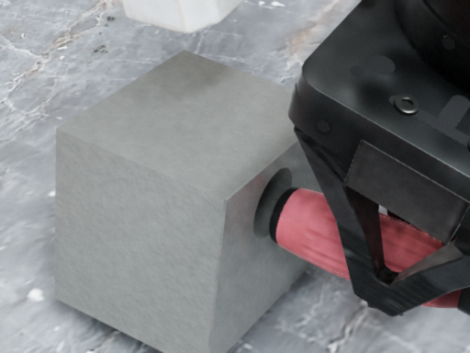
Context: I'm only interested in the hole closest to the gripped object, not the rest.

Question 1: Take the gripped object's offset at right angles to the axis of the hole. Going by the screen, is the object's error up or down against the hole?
The error is down on the screen.
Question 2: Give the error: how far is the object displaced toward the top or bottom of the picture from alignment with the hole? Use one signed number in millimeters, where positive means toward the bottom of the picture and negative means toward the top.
+1.8 mm
